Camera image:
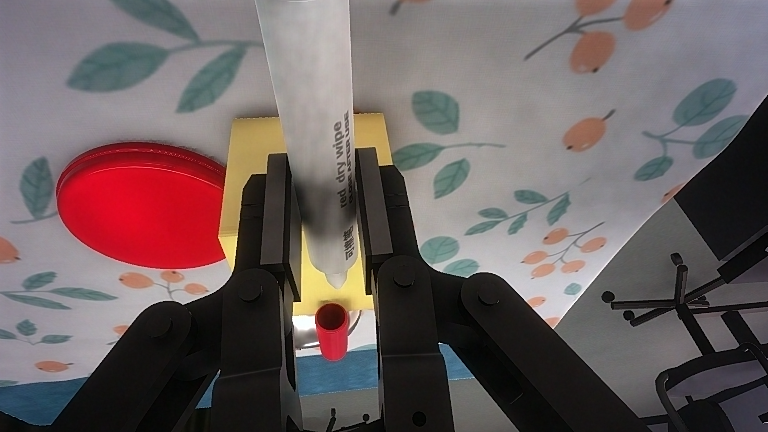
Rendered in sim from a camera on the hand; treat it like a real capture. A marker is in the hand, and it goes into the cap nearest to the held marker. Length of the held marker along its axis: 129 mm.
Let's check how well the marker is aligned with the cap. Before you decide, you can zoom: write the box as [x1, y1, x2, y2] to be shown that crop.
[260, 240, 420, 400]
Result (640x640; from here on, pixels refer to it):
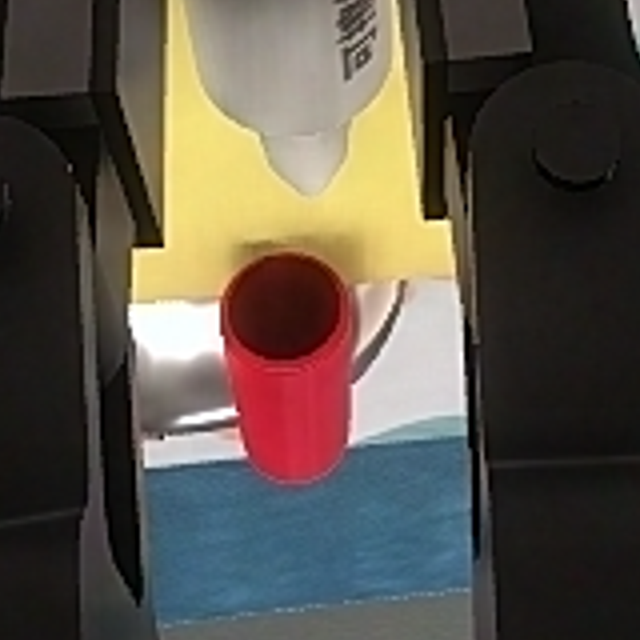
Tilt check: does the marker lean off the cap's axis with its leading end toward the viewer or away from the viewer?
Away
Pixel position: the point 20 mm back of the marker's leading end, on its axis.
[299, 85]
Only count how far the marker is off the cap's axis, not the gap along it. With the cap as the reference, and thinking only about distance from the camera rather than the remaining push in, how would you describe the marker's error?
Closer to the camera than the target
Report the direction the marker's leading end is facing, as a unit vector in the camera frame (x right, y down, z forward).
[-0.03, 0.59, 0.81]
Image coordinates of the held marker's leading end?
[311, 185]
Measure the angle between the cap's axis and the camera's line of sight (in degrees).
26
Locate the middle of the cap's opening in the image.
[284, 307]
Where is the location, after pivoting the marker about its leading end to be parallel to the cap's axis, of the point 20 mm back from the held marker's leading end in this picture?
[304, 76]
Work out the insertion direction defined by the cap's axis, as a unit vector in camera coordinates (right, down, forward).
[-0.05, 0.63, 0.78]
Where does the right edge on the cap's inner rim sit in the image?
[341, 301]
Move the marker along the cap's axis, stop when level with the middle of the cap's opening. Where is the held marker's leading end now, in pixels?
[320, 333]
